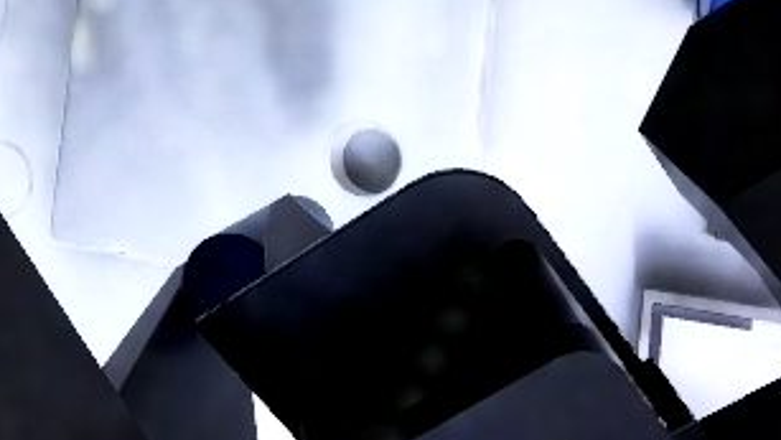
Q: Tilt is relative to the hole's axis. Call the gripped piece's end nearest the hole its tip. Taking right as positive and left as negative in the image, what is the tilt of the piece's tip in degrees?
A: -3.6°

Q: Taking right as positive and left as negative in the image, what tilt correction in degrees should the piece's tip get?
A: 3.6°

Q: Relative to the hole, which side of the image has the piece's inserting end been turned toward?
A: Left

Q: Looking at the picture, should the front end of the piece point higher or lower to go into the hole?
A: lower

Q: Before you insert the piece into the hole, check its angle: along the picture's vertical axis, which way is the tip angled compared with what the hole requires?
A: Up

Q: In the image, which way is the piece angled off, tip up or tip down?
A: Tip up

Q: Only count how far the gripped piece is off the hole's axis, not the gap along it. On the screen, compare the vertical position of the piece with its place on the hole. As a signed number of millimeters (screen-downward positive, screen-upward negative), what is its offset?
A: +15 mm

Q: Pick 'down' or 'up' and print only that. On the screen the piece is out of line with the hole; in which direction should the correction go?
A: up

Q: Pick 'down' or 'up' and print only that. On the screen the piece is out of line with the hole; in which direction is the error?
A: down

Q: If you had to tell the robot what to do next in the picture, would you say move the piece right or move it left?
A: I'd say move it right.

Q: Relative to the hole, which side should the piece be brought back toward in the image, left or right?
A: Right

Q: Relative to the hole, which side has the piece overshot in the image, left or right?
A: Left
